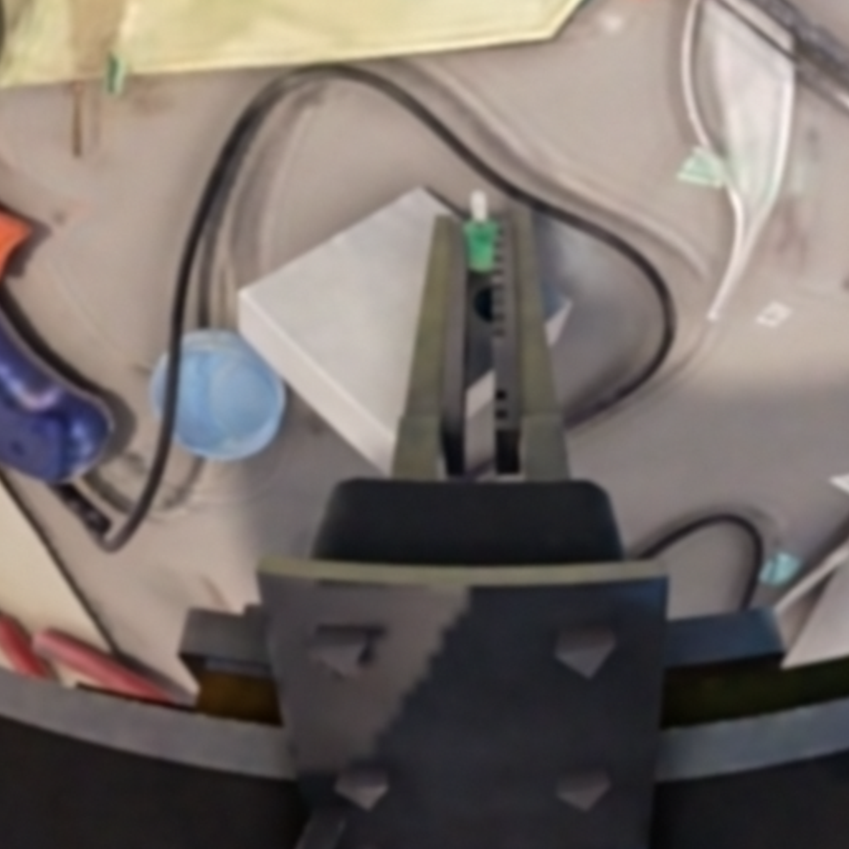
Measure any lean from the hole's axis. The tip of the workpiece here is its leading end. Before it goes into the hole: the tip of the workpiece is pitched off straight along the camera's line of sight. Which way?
Toward the lens

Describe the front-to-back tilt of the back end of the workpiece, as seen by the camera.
Leaning away from the camera

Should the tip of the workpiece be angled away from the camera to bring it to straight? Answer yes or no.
yes

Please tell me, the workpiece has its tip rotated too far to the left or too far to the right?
Too far to the right.

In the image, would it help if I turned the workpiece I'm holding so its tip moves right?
No

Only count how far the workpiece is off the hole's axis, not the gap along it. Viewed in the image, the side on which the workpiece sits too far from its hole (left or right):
Left

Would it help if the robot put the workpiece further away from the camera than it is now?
No

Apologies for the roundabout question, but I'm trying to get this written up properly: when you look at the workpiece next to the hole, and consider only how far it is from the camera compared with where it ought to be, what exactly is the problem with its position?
It's too far from the camera
